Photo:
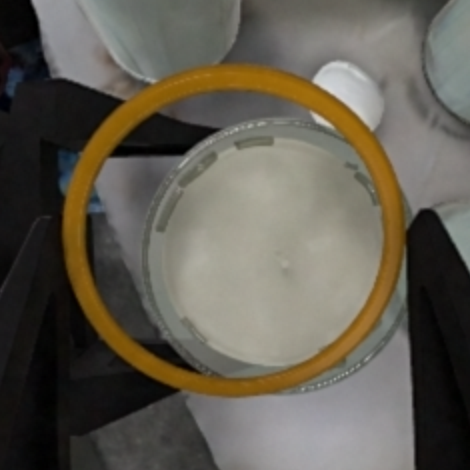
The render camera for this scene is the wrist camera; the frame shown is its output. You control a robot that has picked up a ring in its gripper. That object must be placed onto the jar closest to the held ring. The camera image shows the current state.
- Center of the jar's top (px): [281, 258]
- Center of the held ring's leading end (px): [234, 234]
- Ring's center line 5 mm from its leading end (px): [234, 240]
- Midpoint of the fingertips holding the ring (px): [233, 226]
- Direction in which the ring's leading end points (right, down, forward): [-0.03, -0.12, 0.99]
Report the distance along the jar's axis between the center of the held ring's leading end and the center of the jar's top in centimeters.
Can't tell exactly when looking along the axis: probably 0.9 to 2.5 cm. A side view would help.
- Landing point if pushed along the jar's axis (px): [235, 233]
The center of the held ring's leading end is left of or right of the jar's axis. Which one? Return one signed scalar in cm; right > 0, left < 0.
-1.1
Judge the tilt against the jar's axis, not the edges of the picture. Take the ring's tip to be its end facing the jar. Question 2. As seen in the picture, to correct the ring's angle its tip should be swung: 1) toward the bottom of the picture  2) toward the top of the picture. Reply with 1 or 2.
1
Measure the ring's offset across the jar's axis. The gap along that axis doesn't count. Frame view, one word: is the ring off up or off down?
up
